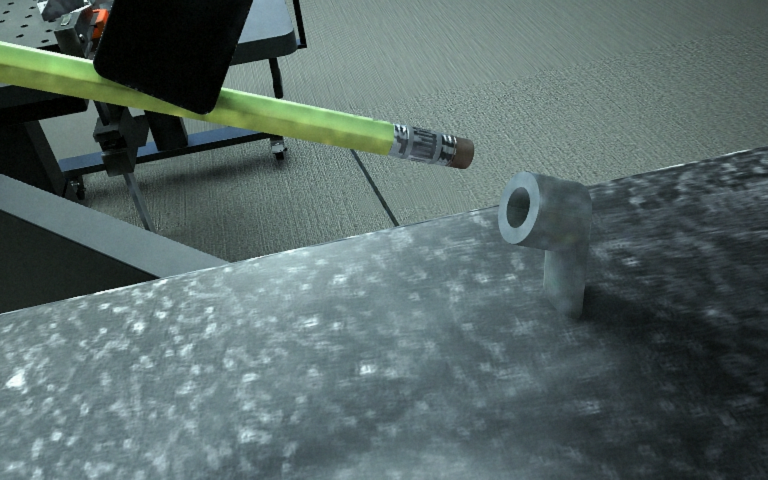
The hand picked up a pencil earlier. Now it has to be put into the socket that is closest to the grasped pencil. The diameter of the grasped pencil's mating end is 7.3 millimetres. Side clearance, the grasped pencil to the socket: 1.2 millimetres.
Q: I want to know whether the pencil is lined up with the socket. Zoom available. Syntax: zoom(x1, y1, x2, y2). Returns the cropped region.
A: zoom(330, 70, 570, 310)
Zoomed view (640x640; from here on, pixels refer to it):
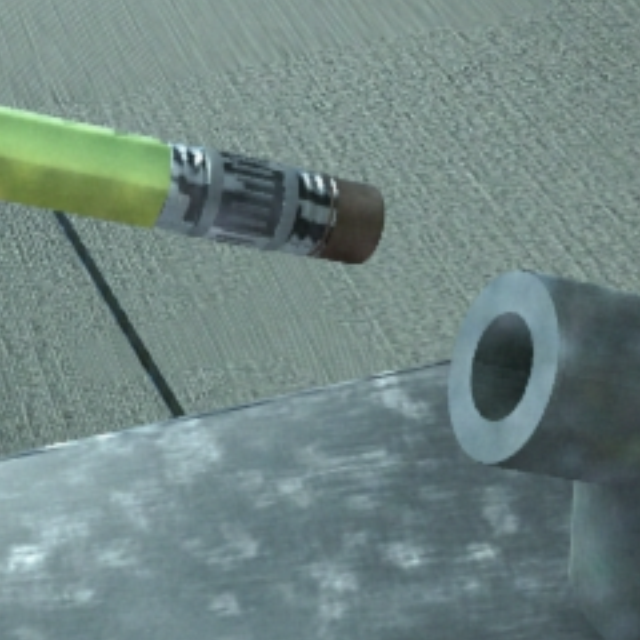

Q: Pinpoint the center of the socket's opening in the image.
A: (501, 366)

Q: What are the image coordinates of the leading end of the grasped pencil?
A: (368, 225)

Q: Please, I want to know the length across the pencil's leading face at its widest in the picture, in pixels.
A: 82

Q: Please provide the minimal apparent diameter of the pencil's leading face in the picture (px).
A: 35

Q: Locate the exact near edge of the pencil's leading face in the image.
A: (386, 228)

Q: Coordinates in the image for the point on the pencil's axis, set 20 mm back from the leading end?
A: (148, 182)

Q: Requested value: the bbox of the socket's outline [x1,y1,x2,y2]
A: [470, 312, 533, 421]

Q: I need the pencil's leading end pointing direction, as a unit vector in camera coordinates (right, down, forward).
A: [0.93, 0.13, 0.35]

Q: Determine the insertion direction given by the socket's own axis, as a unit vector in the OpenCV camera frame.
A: [0.92, 0.15, 0.37]

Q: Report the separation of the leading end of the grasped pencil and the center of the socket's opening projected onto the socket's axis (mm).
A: 15.5

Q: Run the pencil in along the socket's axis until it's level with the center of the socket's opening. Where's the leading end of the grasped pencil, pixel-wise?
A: (523, 259)

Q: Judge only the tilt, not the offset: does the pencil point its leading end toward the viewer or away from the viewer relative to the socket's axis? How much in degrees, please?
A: 1° toward
